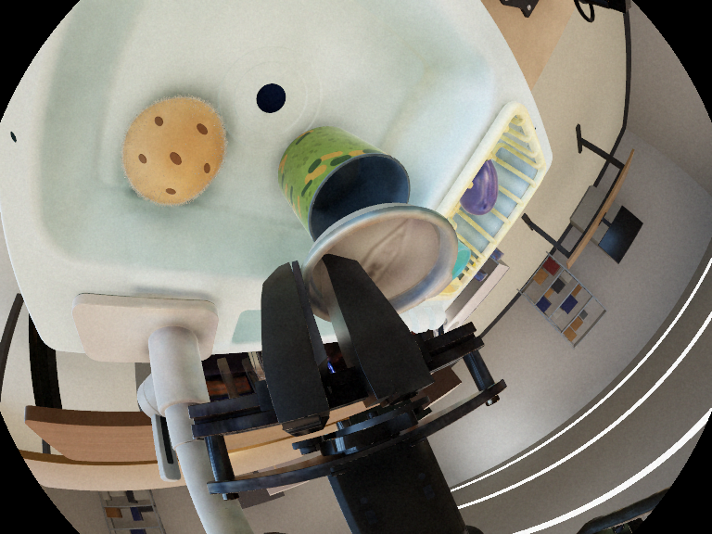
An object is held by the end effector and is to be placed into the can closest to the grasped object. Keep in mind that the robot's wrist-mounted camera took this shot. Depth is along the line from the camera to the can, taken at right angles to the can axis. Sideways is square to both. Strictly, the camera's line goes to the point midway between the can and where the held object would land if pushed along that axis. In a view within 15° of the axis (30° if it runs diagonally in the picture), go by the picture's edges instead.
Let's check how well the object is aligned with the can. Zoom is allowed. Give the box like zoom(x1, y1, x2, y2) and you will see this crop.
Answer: zoom(180, 100, 470, 390)
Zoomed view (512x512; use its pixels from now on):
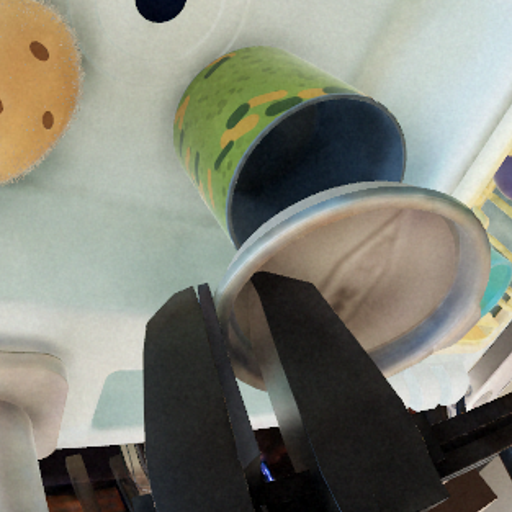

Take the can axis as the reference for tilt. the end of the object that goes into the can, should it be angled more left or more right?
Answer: left

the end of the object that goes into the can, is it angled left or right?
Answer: right

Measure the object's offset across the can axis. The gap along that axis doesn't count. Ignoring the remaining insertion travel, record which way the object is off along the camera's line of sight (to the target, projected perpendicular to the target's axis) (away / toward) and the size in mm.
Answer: Toward, 12.0 mm

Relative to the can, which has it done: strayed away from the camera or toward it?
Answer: toward
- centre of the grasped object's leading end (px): (349, 286)
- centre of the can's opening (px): (324, 192)
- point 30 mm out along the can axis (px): (383, 249)
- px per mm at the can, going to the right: 3.3
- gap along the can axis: 39.6 mm
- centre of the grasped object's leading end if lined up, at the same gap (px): (405, 271)
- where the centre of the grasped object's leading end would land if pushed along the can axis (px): (273, 199)
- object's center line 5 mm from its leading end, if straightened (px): (361, 301)
